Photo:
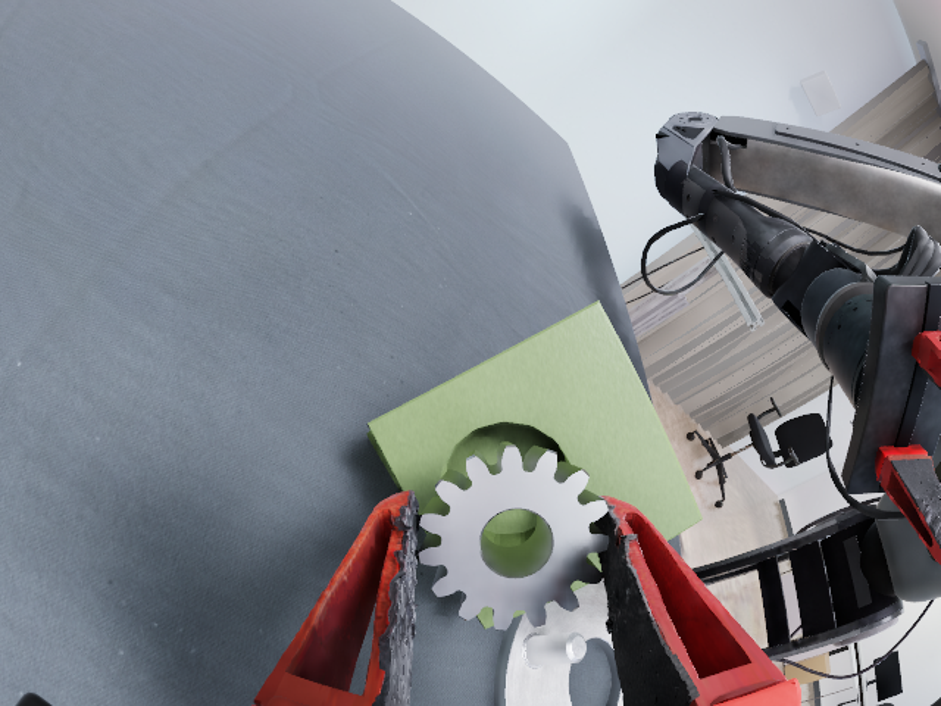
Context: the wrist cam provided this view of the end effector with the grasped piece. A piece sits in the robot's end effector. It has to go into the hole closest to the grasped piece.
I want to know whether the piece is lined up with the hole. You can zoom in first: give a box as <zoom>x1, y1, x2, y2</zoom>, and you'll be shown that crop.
<zoom>360, 360, 660, 660</zoom>
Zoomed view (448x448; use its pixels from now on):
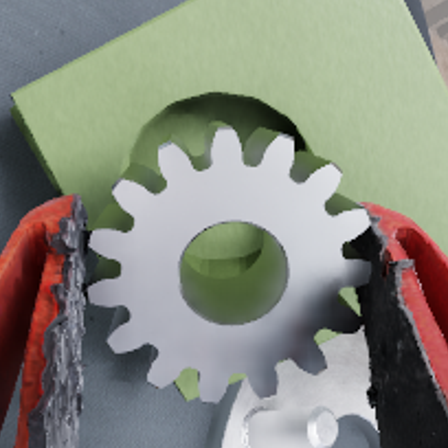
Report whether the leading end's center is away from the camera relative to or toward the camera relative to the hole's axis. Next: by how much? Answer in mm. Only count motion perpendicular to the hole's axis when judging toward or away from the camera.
Away, 2 mm
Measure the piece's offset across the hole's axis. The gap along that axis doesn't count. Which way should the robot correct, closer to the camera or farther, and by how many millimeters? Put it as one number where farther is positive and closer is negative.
-2 mm
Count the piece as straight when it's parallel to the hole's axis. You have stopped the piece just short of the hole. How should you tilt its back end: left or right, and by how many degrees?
Left, 4°
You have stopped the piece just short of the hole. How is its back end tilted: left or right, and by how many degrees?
Right, 4°
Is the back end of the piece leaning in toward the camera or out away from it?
toward
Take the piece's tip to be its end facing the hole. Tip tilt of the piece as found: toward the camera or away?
As found, the tip is tilted 7° away from the camera.
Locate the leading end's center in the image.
[222, 238]
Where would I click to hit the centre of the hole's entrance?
[219, 191]
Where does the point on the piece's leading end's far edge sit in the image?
[221, 346]
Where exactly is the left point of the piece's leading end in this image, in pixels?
[103, 237]
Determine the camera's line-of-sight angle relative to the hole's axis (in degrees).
15°
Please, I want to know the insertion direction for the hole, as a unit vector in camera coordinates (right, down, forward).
[0.09, 0.05, 0.99]
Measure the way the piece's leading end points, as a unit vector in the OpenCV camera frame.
[0.02, 0.18, 0.98]
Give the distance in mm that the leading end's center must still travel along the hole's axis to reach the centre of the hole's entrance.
Can't tell exactly from nearly end-on: about 20 to 35 mm. A side view would help.
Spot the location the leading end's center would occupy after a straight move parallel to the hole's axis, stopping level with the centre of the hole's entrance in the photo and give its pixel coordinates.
[221, 201]
